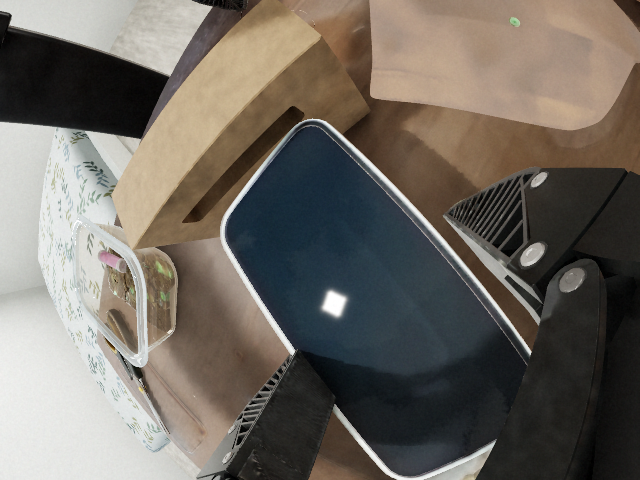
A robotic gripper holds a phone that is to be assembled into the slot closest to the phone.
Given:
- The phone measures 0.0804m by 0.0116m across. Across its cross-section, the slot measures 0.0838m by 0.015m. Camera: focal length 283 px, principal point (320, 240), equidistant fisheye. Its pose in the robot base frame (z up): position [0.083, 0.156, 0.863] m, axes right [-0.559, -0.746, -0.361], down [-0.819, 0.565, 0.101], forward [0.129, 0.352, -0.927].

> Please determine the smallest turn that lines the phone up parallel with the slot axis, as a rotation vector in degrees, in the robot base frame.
[0, -10, -8]
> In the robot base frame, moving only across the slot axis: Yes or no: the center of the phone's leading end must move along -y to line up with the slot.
no
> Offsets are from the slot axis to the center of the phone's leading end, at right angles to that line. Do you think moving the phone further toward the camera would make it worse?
No
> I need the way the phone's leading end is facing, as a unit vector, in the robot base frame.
[0.98, 0.13, -0.18]
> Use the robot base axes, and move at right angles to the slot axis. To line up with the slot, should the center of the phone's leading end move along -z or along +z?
+z
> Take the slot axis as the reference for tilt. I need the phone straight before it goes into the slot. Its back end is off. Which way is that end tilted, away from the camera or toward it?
Toward the camera.
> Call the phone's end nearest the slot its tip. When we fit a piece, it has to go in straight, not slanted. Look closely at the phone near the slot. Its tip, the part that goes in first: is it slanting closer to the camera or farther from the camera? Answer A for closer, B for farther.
B
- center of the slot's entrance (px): (237, 171)
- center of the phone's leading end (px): (261, 173)
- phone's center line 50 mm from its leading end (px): (320, 251)
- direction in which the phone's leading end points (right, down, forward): [-0.58, -0.74, 0.34]
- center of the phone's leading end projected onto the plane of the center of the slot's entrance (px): (255, 164)
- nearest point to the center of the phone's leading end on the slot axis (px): (243, 180)
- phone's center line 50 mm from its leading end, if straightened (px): (318, 258)
